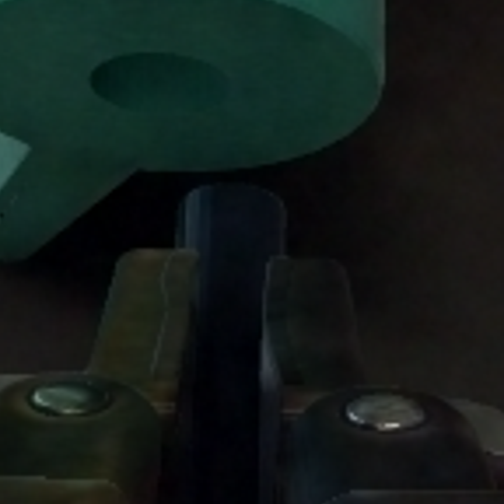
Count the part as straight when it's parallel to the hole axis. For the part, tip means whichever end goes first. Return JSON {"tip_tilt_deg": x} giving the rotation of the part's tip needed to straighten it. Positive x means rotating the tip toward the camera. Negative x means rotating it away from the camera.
{"tip_tilt_deg": 5.9}

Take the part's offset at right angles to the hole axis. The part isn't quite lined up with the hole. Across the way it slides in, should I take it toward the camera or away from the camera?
toward

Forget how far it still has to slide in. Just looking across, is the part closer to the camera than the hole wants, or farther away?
farther away

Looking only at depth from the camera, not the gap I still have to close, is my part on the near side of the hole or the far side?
It's on the far side.

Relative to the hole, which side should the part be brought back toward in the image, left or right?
Left

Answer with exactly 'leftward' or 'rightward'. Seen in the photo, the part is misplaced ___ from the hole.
rightward

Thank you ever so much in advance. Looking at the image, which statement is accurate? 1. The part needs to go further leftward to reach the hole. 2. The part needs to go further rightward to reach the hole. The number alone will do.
1
